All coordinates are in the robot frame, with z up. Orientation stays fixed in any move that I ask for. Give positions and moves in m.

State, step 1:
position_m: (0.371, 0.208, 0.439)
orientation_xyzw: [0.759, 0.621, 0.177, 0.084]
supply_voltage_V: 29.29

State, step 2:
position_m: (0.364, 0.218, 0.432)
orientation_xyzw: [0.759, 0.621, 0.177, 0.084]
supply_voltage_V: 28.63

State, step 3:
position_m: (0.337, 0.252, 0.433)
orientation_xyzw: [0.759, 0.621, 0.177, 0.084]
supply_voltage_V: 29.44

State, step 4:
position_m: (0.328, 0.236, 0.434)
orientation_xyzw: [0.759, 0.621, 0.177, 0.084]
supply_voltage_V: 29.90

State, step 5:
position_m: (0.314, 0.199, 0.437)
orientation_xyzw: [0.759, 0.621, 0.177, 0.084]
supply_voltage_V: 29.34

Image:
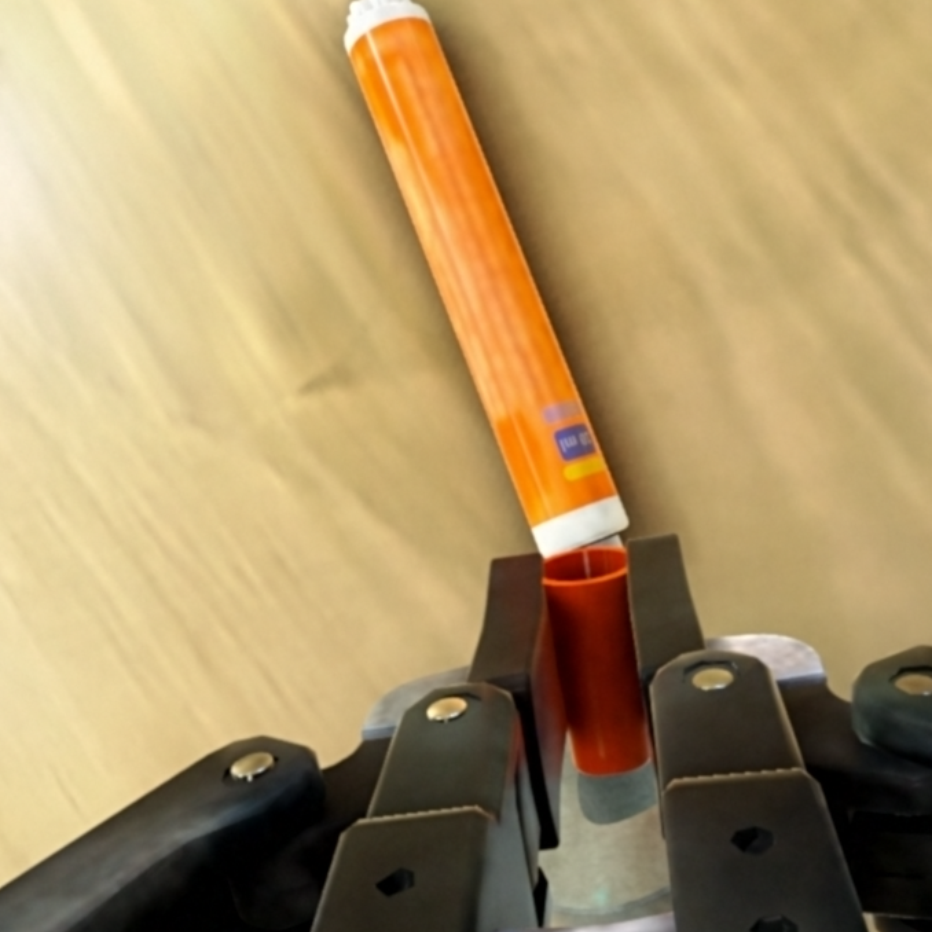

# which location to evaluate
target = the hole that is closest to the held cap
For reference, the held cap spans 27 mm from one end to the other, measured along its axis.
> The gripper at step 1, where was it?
(0.371, 0.208, 0.439)
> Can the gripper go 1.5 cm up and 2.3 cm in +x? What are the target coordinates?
(0.337, 0.199, 0.452)
